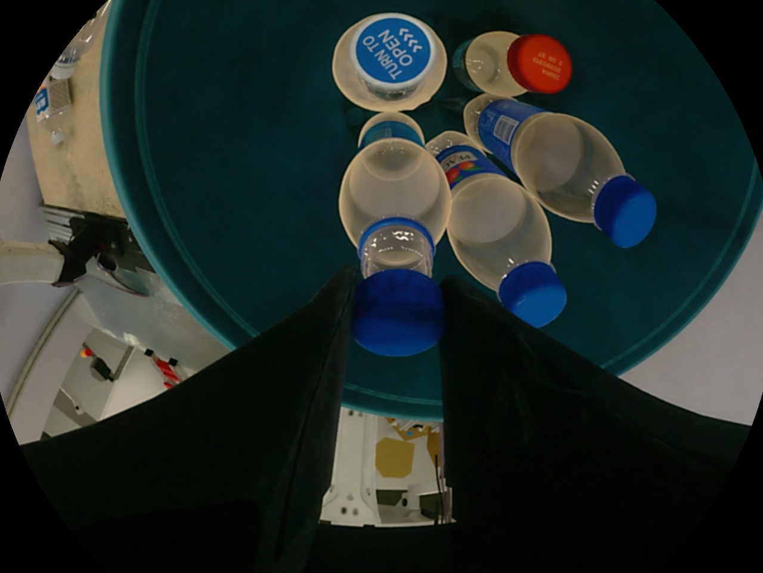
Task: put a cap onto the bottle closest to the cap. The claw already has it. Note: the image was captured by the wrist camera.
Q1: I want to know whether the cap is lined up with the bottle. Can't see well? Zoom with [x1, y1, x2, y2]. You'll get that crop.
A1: [310, 210, 470, 370]
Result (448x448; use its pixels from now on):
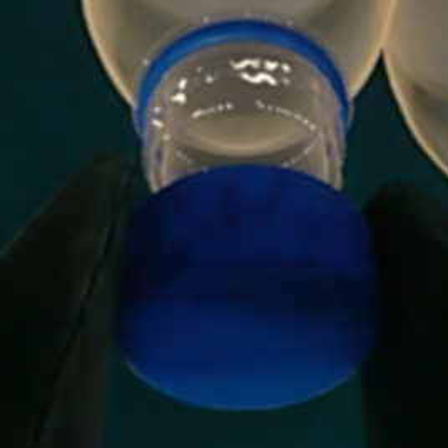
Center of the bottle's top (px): (245, 178)
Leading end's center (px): (245, 259)
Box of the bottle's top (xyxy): [149, 100, 339, 245]
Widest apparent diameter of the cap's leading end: 252 px
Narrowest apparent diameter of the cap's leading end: 172 px
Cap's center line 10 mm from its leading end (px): (248, 325)
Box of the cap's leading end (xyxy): [119, 162, 370, 335]
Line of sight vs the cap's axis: 48°
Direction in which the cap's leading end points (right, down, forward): [0.00, -0.70, 0.72]
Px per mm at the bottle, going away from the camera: 5.8
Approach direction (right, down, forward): [0.02, -0.68, 0.73]

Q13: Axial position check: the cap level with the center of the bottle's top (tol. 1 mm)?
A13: No
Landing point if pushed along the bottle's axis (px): (243, 191)
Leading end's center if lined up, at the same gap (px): (247, 247)

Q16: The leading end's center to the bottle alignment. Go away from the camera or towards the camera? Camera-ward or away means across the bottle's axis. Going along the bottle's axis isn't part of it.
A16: Towards

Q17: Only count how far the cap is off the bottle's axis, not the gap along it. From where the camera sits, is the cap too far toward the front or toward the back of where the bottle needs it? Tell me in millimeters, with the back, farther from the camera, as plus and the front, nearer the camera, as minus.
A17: +2.1 mm

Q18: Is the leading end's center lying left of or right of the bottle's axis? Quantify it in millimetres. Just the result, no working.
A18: 0.3 mm left
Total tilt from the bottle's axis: 1°
